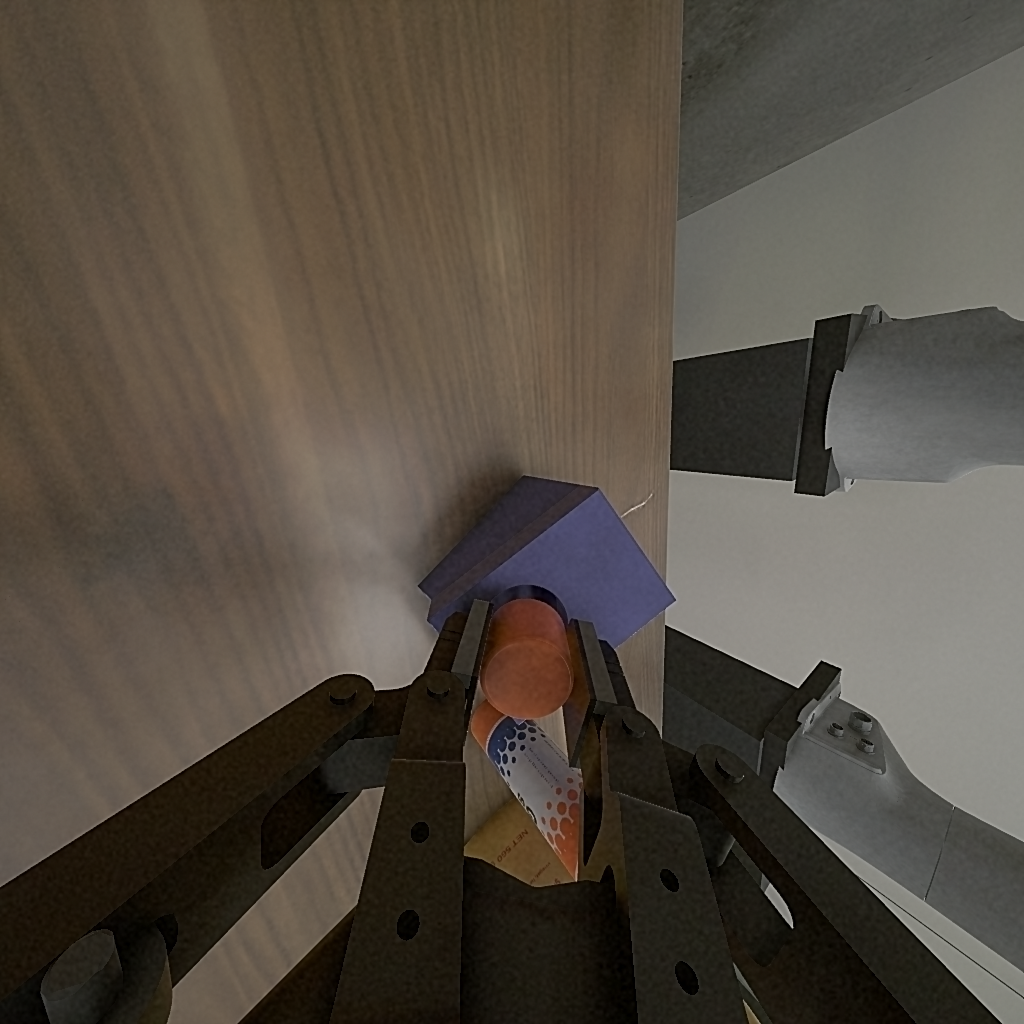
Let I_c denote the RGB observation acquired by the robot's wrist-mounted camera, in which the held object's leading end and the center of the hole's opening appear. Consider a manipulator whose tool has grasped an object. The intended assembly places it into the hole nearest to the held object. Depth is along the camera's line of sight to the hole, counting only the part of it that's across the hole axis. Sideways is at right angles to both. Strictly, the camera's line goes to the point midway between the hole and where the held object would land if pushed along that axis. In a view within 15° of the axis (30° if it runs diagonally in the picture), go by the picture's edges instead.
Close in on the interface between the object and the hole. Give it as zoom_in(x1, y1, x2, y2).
zoom_in(440, 520, 620, 700)
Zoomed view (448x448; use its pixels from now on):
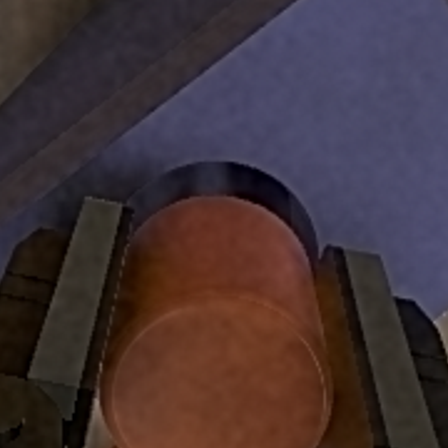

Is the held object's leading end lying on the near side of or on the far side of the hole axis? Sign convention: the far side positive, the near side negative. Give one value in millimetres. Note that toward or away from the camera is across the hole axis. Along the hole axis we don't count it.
0.3

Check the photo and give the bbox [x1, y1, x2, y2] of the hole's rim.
[98, 160, 318, 374]

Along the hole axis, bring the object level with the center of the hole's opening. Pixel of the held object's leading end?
(209, 271)

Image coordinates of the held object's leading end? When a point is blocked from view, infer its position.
(214, 285)

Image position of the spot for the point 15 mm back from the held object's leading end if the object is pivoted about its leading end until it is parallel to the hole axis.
(235, 340)

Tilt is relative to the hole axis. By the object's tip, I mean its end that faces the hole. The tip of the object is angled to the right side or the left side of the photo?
It is angled to the right side.

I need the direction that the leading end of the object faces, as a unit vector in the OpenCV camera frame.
[0.04, -0.20, 0.98]

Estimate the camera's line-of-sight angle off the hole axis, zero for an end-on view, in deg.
27

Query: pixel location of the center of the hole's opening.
(210, 269)

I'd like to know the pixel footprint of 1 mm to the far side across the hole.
6.4

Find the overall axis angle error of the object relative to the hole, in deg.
11
